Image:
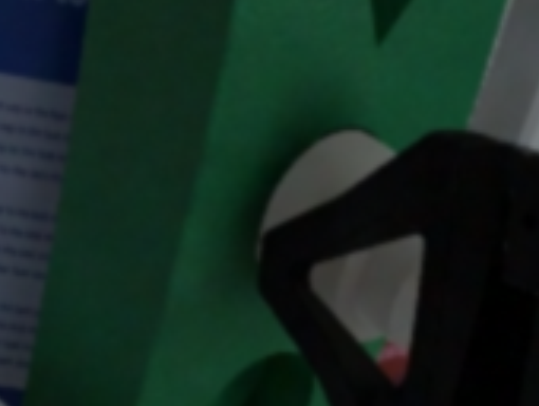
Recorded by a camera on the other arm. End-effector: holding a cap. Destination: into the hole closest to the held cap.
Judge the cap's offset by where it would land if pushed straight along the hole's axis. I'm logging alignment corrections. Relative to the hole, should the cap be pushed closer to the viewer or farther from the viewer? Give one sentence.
It should be pushed farther from the viewer.

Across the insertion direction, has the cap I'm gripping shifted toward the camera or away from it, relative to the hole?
It has shifted toward the camera.

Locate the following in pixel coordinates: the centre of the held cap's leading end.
(326, 218)

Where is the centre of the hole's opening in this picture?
(327, 213)

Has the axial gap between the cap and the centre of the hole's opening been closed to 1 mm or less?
no

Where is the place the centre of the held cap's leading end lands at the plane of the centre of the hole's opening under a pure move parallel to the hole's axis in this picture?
(307, 204)
